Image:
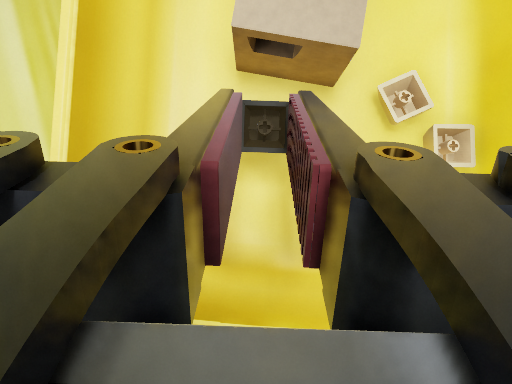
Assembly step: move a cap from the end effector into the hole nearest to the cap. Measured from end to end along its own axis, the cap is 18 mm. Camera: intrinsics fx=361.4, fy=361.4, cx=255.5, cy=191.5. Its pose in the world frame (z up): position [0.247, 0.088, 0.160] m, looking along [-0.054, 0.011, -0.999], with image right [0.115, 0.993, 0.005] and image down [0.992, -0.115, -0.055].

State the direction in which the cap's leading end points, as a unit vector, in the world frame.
[-0.99, 0.15, 0.08]
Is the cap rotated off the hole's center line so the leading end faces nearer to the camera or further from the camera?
nearer
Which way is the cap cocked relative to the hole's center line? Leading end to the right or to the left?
left
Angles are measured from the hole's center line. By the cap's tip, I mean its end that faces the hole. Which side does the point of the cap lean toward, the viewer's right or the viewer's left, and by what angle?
The viewer's left, 8°
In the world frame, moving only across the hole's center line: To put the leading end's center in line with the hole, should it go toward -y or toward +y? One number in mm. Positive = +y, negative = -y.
0
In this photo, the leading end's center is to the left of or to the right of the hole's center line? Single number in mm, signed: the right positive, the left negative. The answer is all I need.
0
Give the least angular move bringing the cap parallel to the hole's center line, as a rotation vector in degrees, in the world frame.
[-1, -5, -8]
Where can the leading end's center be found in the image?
(265, 102)
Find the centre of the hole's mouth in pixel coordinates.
(274, 48)
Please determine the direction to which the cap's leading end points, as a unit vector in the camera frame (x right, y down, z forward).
[0.03, -1.00, -0.03]
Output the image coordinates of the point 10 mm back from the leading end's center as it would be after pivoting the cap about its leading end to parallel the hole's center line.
(260, 130)
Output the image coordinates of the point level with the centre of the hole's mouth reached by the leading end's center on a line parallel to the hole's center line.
(275, 47)
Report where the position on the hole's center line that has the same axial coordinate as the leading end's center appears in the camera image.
(264, 103)
